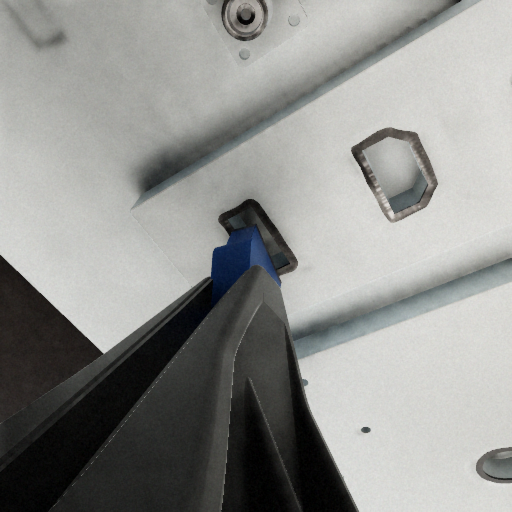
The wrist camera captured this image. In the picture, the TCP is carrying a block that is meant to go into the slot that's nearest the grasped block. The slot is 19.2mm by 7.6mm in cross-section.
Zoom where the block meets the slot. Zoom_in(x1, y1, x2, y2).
zoom_in(170, 180, 310, 320)
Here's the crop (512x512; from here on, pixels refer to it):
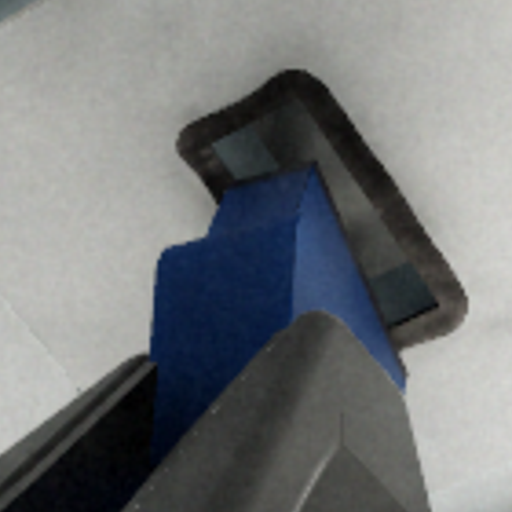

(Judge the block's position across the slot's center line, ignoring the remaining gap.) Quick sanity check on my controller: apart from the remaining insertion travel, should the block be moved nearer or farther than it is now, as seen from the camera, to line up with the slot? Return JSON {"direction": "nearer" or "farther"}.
{"direction": "nearer"}

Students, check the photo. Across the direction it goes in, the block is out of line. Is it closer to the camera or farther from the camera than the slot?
Farther

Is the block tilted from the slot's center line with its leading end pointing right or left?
Right

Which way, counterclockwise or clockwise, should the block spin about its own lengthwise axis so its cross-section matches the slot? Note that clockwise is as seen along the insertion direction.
Counterclockwise

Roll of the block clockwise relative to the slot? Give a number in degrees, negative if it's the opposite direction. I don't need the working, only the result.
10

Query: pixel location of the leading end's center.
(320, 281)

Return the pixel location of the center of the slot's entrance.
(327, 227)

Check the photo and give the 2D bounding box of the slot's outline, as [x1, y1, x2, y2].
[206, 96, 442, 347]

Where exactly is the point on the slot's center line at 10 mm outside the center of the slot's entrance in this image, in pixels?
(313, 306)

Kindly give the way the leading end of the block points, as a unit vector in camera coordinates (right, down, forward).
[0.17, -0.53, 0.83]

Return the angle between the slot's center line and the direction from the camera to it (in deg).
31°

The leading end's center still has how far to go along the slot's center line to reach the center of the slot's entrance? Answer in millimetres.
3.0 mm

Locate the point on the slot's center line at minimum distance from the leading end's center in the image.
(323, 249)

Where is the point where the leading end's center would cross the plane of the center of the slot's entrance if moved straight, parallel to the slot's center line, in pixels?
(324, 258)

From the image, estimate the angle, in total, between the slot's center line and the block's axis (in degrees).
4°
